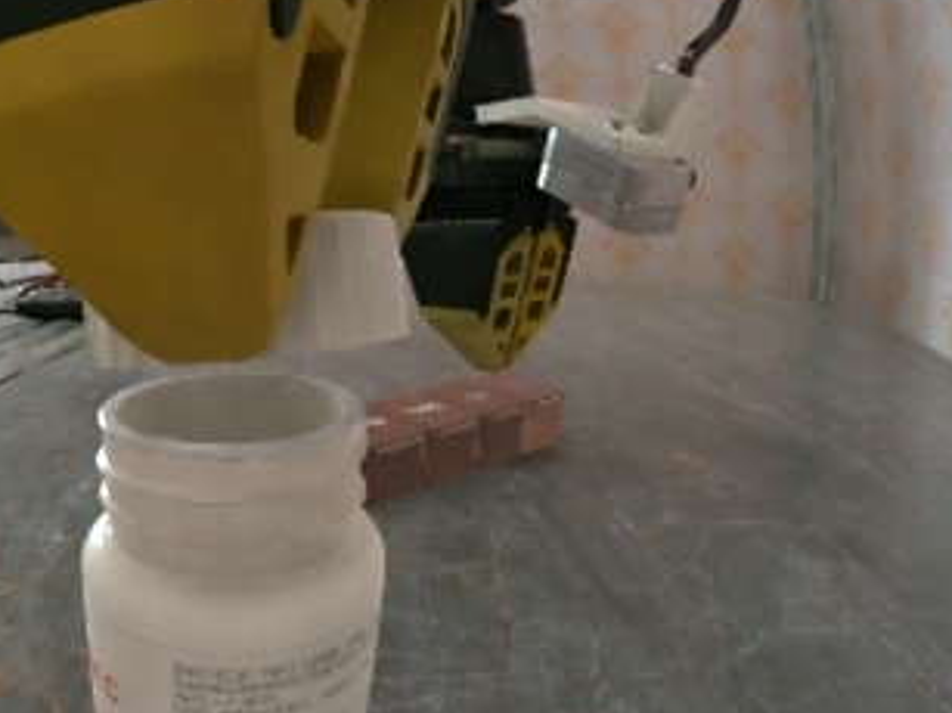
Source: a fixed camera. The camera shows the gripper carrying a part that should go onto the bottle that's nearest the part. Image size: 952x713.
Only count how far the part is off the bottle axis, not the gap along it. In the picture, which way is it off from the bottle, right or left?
right
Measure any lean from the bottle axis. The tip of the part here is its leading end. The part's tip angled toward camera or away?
toward
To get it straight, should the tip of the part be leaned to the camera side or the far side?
Lean it 9° to the far side.
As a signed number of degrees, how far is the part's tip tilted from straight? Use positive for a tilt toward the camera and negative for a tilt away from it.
+9°
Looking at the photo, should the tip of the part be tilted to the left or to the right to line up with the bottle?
To the left.
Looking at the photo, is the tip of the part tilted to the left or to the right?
To the right.
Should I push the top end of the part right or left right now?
Right
